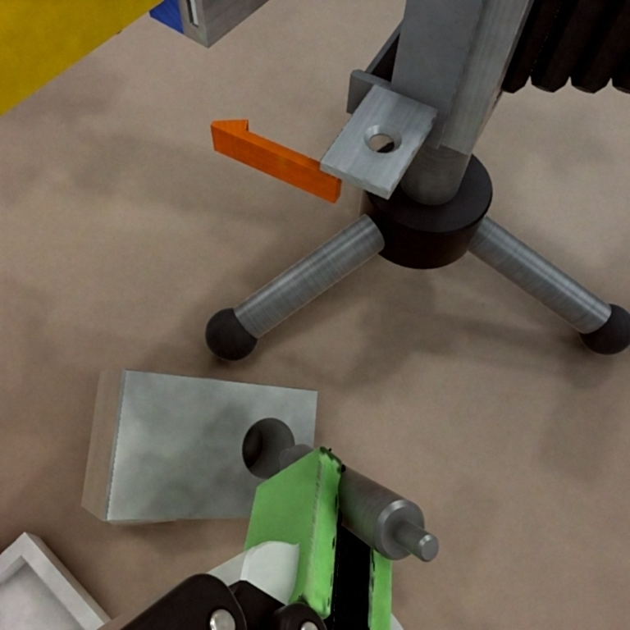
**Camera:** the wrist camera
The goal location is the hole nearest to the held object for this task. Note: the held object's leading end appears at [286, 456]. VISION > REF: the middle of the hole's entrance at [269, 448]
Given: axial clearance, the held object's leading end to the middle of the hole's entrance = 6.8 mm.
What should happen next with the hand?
Tilt the held object's tail end 10 degrees up in the image and 6 degrees away from the camera, pivoting on its leading end. Move the held object 2.3 mm toward the camera. Then slide it straight in.
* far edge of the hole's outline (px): [294, 452]
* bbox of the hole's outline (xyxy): [241, 417, 295, 479]
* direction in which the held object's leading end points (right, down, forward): [-0.42, -0.03, 0.90]
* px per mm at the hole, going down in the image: 3.5
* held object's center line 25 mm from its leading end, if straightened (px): [336, 465]
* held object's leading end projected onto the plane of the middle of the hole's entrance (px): [275, 454]
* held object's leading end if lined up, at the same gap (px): [280, 450]
